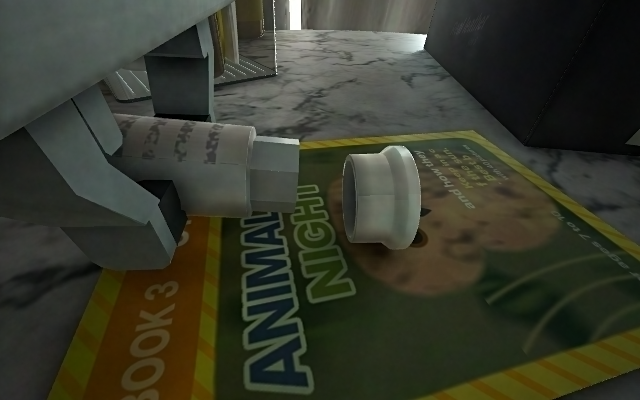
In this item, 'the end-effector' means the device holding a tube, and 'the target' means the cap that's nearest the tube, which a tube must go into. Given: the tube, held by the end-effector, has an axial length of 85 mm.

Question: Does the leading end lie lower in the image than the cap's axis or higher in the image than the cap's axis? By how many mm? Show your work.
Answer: Leading end at (296,176), cap at (348,198)
Gap along the axis ≈ 16.8 mm
Pushed straight in, it lands at (347,175)
Its miss has a component of 23.4 px up in the image
Scale that way ≈ 3.03 px/mm
Offset = 23.4 / 3.03 = 7.7 mm
Answer: 7.7 mm higher

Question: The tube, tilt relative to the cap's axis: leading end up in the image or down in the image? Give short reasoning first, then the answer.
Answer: Leading end at (296,176)
50 mm back along its center line: (128,164)
If it were straight, that would be at (136,179)
The difference has a component of 13.8 px up in the image
At about 3.29 px/mm, that's 13.8 / 3.29 = 4.2 mm
Its tail end leans asin(4.2 / 50) = 5° that way, so its leading end points down in the image
Answer: down

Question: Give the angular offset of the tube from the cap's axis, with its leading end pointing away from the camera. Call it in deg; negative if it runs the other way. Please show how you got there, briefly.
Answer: If it were straight, the tube would be seen about 92° from end-on
It's seen about 87° from end-on
Its tail end leans 92 - 87 = 5° toward the camera, so its leading end points away from the camera
Answer: +5
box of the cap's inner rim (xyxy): [342, 160, 355, 237]
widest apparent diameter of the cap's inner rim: 77 px
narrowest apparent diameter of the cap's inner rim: 13 px
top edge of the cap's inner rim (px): (347,159)
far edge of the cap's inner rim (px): (342,197)
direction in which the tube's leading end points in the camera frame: [0.99, 0.06, 0.15]
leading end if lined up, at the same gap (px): (297,199)
